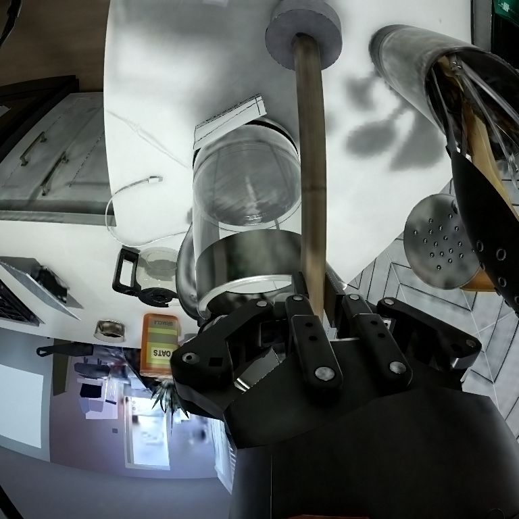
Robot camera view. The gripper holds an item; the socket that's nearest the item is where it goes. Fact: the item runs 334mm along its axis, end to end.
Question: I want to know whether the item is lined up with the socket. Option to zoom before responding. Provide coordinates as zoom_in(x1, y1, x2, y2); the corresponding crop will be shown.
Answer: zoom_in(270, 10, 370, 110)
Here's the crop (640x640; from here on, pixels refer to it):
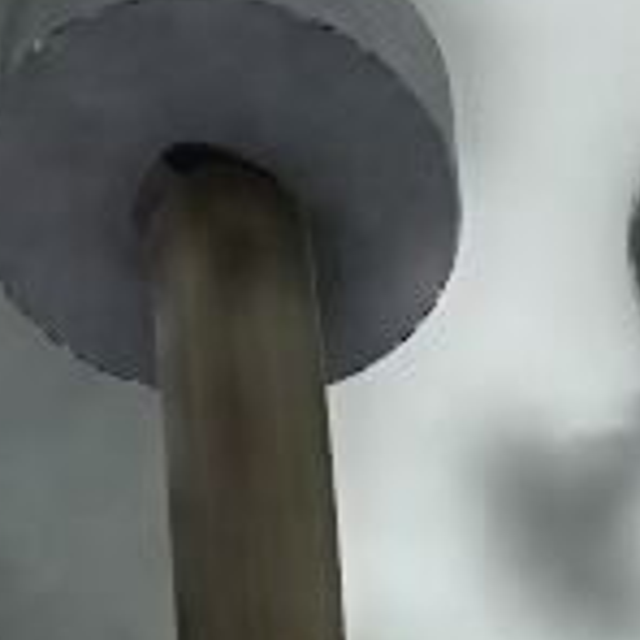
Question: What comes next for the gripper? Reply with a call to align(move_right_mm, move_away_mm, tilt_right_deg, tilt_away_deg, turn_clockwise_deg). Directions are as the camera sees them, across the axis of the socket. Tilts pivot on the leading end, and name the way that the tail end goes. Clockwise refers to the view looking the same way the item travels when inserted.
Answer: align(-1.9, 2.6, -11, -18, 0)
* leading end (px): (226, 204)
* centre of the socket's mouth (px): (211, 208)
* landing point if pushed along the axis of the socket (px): (227, 196)
